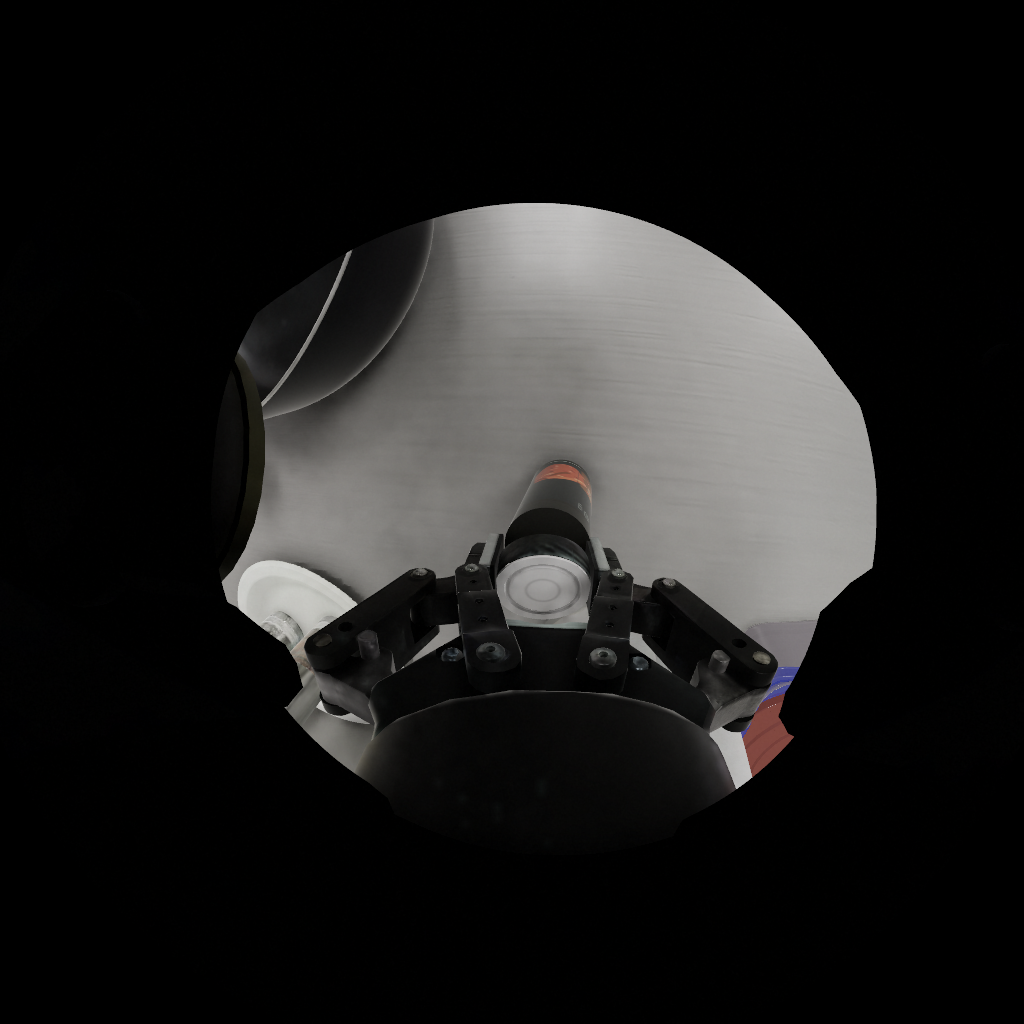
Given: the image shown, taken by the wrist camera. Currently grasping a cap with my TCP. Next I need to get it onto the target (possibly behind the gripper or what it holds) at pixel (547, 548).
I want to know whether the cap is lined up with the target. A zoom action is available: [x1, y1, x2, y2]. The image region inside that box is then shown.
[450, 460, 650, 660]
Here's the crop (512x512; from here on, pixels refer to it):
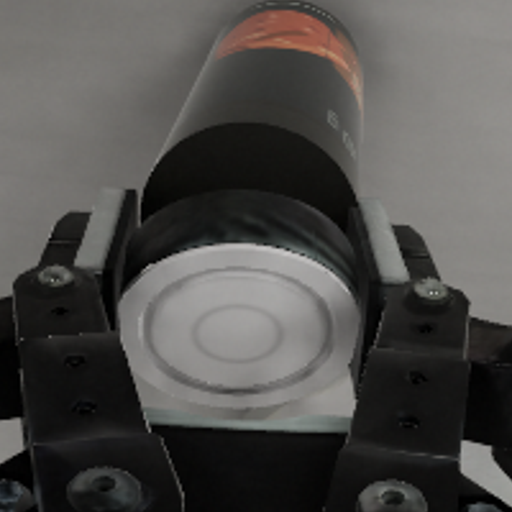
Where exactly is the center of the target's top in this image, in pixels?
[249, 226]
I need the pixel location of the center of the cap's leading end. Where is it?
[238, 277]
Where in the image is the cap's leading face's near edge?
[265, 191]
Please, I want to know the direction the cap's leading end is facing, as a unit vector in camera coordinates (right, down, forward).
[0.07, -0.62, 0.78]
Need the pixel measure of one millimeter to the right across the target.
5.6
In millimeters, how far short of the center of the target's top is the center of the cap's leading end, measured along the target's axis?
12.2 mm
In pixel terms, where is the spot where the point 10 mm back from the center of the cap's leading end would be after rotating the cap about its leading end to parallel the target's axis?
[231, 308]
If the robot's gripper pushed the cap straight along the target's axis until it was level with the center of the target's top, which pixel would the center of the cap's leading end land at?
[246, 243]
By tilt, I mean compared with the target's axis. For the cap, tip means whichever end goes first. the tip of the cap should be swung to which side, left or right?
right
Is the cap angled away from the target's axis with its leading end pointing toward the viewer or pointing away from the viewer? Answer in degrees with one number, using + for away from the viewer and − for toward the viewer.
-15
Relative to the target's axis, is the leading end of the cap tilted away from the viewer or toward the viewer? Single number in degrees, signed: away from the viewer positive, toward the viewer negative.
-15
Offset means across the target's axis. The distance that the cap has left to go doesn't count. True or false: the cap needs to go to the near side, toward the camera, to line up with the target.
True
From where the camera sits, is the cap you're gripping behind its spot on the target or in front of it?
Behind
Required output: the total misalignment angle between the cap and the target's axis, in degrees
17°
